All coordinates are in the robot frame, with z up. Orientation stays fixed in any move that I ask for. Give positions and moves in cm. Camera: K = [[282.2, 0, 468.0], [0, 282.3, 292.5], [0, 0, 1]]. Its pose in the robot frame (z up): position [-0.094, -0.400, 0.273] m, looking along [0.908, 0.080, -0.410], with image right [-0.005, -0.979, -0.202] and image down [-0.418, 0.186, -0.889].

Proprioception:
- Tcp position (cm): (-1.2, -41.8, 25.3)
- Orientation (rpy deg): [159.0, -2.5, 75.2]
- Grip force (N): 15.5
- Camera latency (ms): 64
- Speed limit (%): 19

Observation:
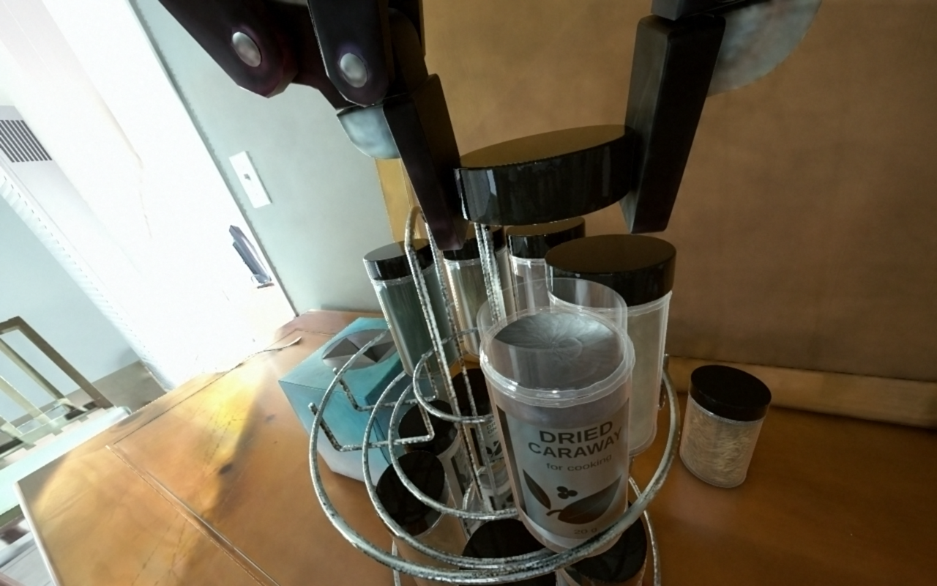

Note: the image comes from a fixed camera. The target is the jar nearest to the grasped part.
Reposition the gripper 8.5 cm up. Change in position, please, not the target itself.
(0.0, 0.0, 8.5)
